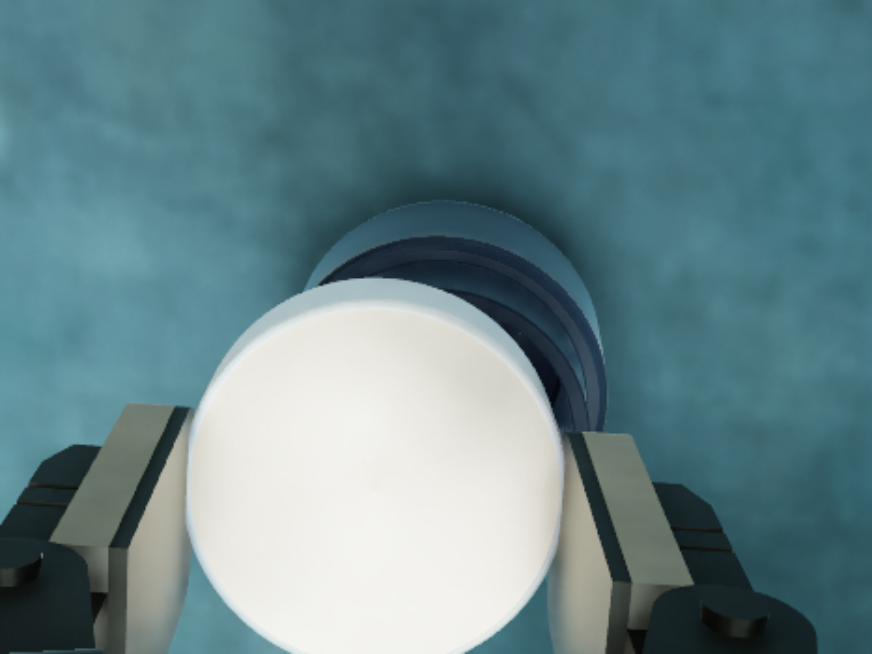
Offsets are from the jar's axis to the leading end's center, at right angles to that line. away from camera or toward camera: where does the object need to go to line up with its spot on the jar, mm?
away from camera, 1.0 mm

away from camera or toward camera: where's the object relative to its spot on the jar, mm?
toward camera, 1.0 mm

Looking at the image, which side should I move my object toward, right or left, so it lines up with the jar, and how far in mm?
Right, 6.3 mm

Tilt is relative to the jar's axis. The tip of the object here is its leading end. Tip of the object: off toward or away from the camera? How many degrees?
Away, 8°

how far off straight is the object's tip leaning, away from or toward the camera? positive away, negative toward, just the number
+8°

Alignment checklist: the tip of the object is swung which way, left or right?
left

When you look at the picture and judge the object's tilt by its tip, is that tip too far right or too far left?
The tip is too far left.
